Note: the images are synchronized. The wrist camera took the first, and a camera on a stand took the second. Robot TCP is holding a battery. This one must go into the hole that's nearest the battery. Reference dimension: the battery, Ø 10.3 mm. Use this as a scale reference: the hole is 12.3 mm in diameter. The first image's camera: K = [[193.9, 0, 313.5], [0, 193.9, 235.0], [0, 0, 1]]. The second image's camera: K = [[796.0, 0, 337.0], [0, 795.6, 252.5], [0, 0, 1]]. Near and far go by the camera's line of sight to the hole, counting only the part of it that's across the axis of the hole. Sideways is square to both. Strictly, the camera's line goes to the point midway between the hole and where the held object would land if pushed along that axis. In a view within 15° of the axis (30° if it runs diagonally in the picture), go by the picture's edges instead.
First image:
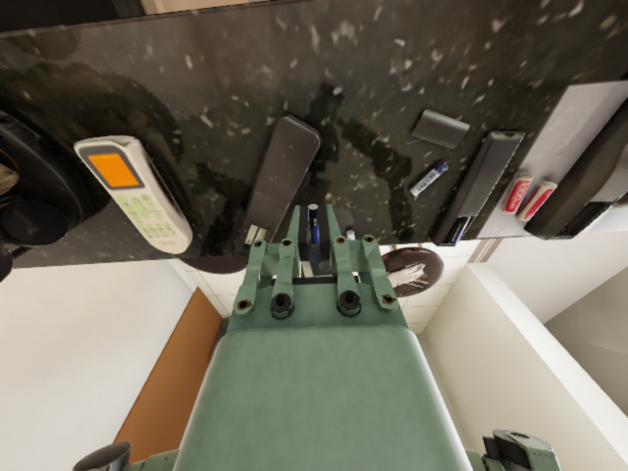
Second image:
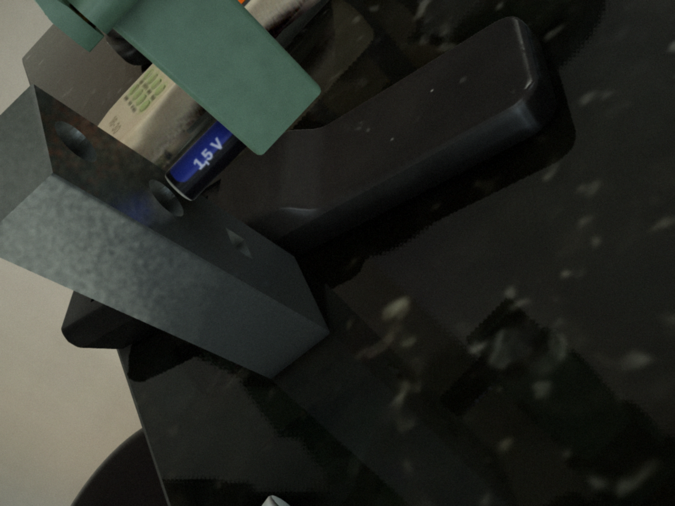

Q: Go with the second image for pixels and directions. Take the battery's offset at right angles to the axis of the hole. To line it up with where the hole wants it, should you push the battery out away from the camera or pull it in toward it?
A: Pull in

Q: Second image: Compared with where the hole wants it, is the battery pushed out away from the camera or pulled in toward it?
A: Pushed out

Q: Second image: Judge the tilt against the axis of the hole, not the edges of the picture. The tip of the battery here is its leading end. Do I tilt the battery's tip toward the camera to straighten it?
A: No.

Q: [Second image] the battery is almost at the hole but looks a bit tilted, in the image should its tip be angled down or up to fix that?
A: its tip should be angled up.

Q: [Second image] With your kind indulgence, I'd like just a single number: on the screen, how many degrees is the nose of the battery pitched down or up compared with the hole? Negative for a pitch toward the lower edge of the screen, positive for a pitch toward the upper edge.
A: -4°
